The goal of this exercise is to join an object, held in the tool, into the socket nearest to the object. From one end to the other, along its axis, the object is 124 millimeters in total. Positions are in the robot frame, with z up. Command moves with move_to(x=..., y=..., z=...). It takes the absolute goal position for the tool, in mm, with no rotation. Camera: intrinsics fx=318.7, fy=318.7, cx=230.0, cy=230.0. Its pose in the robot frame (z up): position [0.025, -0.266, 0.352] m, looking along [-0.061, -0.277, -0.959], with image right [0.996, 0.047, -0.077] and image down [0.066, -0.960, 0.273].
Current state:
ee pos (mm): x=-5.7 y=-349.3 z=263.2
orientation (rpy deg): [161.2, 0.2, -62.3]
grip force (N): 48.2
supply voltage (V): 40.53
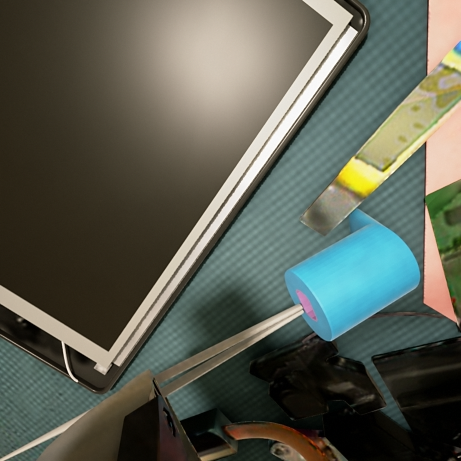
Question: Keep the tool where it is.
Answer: move_to(x=-5.7, y=-349.3, z=263.2)
